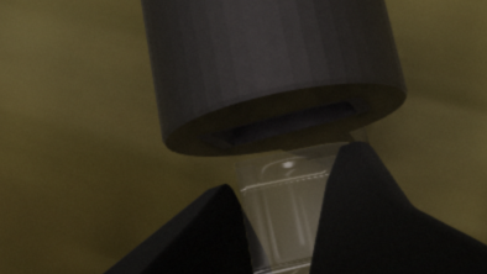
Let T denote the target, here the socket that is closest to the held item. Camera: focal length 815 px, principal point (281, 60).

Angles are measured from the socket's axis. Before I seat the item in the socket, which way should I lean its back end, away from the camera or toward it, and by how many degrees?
Away from the camera, by 16.0 degrees.
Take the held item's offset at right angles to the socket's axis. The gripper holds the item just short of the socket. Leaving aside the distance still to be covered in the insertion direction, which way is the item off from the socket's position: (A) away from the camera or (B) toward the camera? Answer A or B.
A
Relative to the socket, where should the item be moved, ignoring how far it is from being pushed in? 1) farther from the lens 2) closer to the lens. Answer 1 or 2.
2
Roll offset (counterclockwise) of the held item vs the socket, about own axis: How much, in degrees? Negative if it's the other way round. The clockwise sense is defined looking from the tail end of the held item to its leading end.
-14.4
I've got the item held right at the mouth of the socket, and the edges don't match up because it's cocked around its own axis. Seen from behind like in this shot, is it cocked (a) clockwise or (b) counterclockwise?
a
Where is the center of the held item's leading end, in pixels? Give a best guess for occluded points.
(293, 159)
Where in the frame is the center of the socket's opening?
(286, 123)
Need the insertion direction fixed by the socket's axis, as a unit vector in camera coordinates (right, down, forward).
[-0.19, -0.93, 0.30]
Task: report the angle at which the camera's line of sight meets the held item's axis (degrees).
63.5 degrees
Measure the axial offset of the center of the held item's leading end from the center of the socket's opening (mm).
4.0 mm
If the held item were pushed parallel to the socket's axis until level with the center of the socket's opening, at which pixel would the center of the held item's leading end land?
(287, 129)
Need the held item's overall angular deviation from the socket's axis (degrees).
16.0 degrees
